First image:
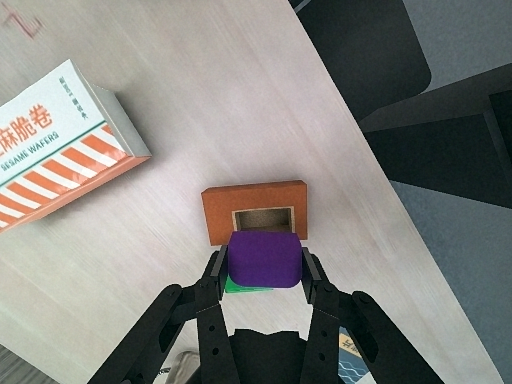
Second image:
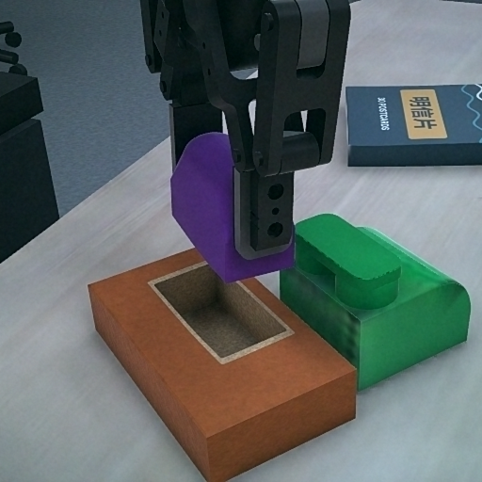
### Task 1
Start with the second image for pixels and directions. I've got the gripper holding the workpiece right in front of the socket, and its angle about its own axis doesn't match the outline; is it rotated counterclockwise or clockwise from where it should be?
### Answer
It's rotated 6.4° clockwise from where it should be.

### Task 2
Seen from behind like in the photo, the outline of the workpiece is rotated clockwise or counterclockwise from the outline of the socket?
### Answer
clockwise

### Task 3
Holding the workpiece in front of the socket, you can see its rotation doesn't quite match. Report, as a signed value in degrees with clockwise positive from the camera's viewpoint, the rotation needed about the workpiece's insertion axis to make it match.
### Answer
-6.4 degrees

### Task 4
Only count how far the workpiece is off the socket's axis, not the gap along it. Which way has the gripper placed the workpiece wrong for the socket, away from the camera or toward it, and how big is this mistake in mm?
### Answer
Away from the camera, 3.1 mm.

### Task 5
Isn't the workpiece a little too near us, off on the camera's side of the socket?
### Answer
No

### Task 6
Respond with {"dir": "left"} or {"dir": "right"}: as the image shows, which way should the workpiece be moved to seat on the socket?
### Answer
{"dir": "left"}

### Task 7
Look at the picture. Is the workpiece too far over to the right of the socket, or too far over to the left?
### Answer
right

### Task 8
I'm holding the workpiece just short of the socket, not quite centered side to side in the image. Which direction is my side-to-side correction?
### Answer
Leftward.

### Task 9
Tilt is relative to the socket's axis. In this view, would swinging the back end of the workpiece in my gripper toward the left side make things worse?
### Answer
No
